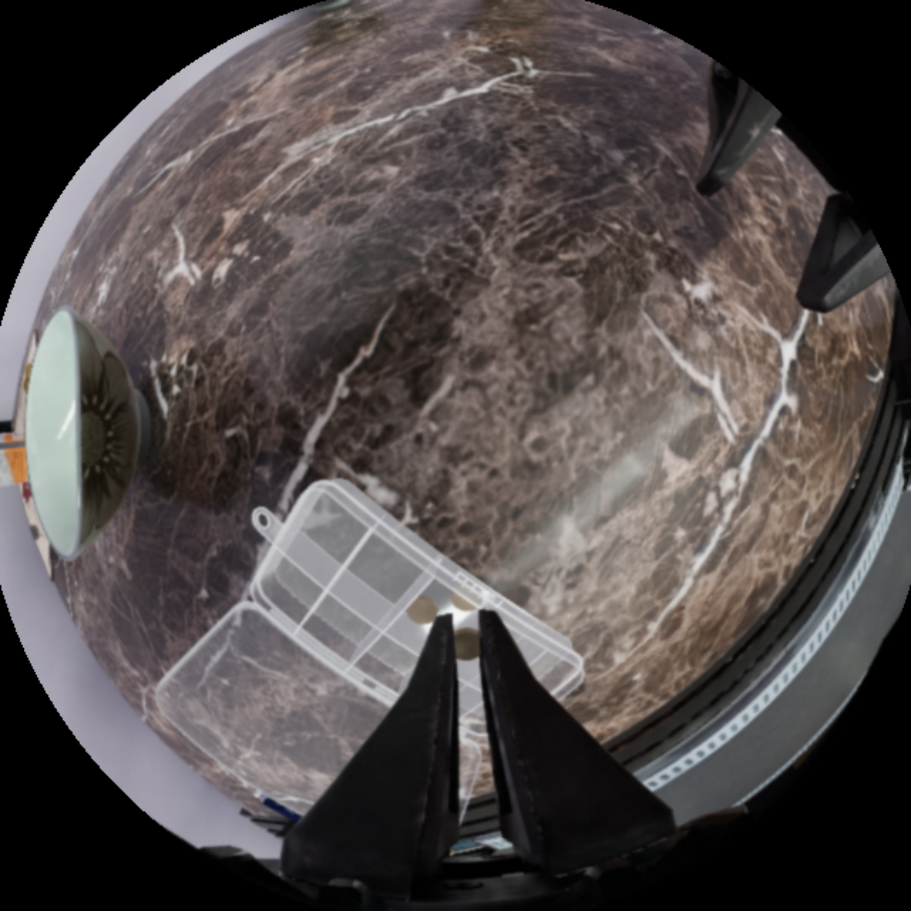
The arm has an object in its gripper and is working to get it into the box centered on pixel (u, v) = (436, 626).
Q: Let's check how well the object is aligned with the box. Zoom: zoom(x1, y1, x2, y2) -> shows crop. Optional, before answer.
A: zoom(360, 500, 600, 740)
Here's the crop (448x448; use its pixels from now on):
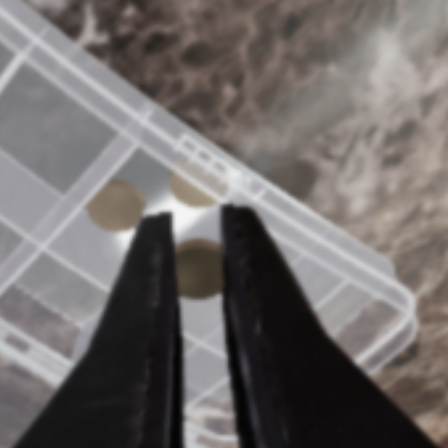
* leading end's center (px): [197, 260]
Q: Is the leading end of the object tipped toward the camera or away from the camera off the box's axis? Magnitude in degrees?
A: away, 2°
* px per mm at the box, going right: 5.5
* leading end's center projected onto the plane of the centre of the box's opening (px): [198, 249]
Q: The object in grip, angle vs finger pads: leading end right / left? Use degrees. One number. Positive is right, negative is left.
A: 0
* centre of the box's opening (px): [142, 236]
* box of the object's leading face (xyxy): [164, 234, 231, 285]
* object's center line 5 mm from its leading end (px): [198, 276]
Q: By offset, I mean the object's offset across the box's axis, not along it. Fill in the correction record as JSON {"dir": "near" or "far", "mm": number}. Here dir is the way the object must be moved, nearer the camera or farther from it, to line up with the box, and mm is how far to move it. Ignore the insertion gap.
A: {"dir": "near", "mm": 1.6}
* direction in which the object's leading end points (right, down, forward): [-0.01, -0.05, 1.00]
